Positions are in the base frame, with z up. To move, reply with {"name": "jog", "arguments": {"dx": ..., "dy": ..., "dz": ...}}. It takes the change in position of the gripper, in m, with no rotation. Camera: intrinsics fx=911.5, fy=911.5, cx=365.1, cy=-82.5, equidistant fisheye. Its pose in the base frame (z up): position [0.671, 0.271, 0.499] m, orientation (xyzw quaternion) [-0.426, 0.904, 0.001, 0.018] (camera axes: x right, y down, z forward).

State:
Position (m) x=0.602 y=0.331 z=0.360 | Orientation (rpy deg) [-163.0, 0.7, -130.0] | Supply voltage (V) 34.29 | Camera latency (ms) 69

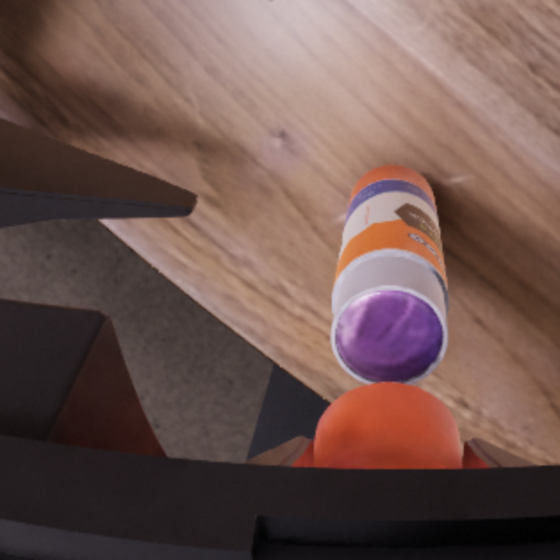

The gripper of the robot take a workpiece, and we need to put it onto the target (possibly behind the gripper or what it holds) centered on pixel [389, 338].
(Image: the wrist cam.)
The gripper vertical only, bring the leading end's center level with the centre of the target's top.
{"name": "jog", "arguments": {"dx": 0.000, "dy": 0.000, "dz": -0.024}}
